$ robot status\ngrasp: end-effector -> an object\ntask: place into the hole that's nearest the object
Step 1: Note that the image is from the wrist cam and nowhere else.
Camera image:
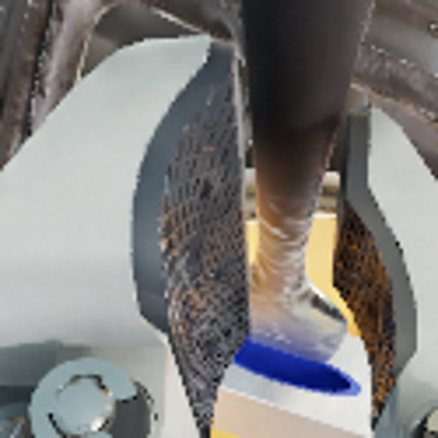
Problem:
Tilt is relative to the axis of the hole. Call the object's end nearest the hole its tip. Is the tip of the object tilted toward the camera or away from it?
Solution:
away

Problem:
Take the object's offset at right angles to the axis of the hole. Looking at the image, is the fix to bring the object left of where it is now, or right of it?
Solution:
The fix is to bring it right.

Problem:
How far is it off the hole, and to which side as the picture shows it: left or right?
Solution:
5 mm to the left

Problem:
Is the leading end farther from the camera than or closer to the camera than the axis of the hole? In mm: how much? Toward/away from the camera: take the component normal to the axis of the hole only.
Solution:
Farther, 4 mm

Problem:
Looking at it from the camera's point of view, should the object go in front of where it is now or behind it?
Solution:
front
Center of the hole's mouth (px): (285, 365)
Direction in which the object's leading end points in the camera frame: [-0.05, 0.20, 0.98]
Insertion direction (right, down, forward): [-0.09, 0.34, 0.94]

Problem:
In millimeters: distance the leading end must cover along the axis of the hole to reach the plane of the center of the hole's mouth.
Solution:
Can't tell exactly from this far: roughly 0 to 9 mm. A closer look would help.
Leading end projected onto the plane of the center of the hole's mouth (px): (272, 349)
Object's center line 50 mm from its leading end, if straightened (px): (284, 277)
